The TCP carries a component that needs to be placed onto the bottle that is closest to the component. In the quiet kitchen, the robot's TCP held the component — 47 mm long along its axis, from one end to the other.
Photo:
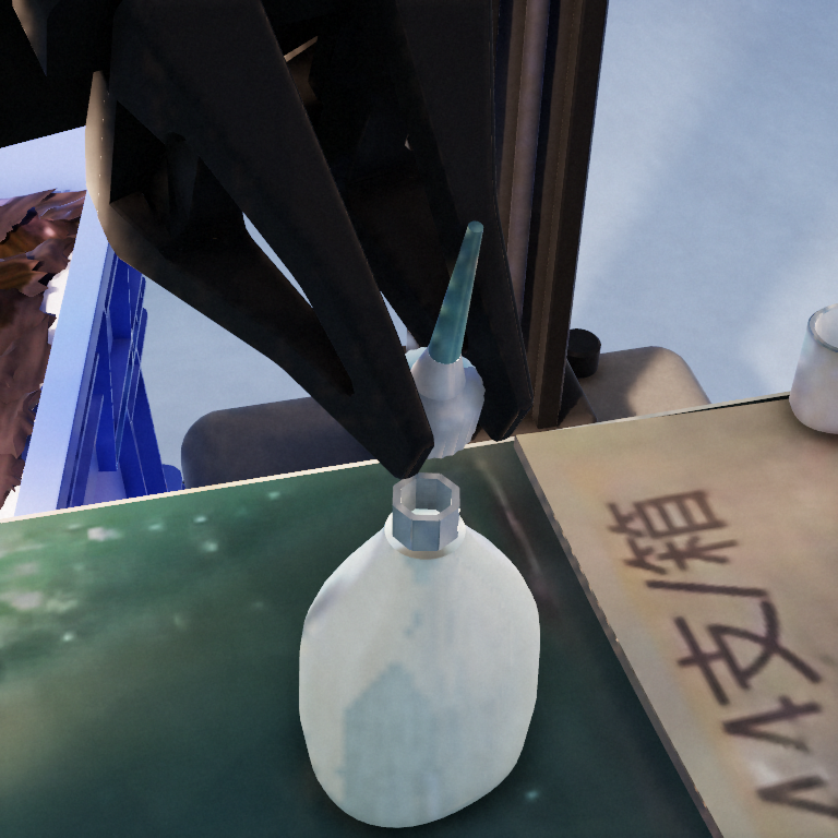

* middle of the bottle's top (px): [426, 496]
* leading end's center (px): [427, 419]
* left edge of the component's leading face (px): [378, 414]
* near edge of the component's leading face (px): [424, 459]
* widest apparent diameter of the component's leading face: 98 px
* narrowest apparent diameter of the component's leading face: 78 px
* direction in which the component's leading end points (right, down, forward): [-0.14, 0.58, 0.80]
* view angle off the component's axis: 36.8 deg
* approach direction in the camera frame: [-0.02, 0.74, 0.67]
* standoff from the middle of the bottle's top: 16 mm
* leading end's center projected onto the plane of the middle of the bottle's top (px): [424, 489]
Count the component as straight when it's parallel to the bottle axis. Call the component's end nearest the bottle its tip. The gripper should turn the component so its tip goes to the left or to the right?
So the tip goes to the right.
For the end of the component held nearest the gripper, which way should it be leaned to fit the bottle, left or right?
left
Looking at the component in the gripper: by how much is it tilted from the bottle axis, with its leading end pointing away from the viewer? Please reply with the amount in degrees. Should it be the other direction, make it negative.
11.7
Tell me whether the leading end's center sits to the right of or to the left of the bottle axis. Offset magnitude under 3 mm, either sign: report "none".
none
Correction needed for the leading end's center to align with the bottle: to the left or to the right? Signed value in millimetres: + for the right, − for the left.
0
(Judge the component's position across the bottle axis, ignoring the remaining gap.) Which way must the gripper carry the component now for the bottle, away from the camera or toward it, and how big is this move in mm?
Toward the camera, 2 mm.
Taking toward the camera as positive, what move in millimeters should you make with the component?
2 mm
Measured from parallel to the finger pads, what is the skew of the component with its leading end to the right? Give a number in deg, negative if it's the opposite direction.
-0.7
